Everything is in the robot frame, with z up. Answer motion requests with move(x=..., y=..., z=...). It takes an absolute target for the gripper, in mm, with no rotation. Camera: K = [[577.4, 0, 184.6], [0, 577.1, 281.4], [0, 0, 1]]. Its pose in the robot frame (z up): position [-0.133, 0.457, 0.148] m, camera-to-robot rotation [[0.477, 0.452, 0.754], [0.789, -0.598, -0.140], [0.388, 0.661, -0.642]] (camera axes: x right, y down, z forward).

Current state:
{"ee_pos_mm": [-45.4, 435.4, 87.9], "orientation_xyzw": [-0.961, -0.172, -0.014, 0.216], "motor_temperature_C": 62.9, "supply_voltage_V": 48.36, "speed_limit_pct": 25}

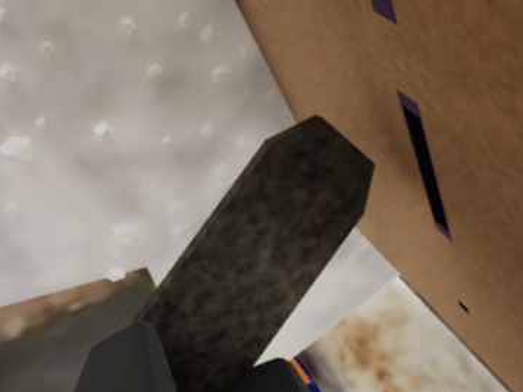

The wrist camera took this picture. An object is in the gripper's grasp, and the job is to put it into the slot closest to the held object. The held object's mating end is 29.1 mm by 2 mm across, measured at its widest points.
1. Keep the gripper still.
move(x=-45.4, y=435.4, z=87.9)
